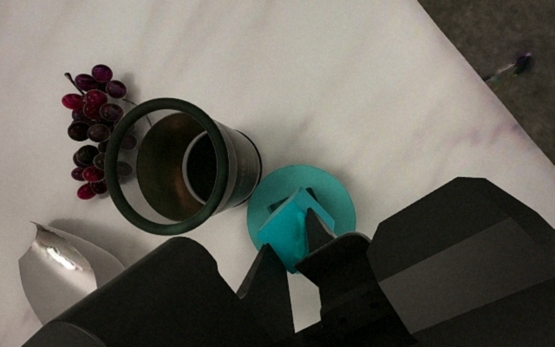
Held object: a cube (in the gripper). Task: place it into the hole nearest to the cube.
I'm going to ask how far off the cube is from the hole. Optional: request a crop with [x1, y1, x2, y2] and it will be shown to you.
[230, 120, 380, 270]
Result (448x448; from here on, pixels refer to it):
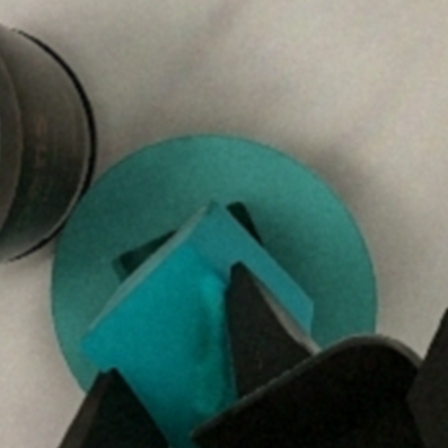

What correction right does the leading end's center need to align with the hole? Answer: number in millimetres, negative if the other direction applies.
-3.4

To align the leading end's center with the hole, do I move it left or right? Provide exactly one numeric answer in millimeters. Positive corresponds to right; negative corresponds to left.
-3.4

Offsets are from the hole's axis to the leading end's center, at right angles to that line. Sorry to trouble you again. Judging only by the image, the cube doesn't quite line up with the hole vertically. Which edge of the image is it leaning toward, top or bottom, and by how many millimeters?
Top, 3.0 mm

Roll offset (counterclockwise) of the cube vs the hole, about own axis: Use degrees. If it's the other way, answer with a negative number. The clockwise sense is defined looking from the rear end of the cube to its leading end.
18

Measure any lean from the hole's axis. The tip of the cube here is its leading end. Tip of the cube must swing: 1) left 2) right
1

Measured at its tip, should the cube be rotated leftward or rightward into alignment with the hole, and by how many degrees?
Leftward, 7°

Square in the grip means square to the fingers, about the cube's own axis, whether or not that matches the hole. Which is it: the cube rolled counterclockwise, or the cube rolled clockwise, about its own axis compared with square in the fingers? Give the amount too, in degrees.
6 degrees counterclockwise

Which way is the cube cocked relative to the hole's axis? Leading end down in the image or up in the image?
up

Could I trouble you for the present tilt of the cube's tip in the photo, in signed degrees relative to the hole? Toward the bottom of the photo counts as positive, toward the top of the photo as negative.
-8°
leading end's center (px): (215, 294)
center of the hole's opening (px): (206, 298)
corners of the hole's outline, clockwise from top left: (110, 259), (241, 199), (308, 338), (172, 394)
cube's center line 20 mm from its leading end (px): (198, 321)
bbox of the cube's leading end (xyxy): [120, 195, 318, 388]
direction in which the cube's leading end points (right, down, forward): [0.30, -0.15, 0.94]

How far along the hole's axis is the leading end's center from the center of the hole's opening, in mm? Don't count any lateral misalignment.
Hard to tell from nearly end-on: probably 0 to 15 mm. A side view would help.
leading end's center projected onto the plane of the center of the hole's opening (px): (218, 288)
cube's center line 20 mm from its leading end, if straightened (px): (207, 310)
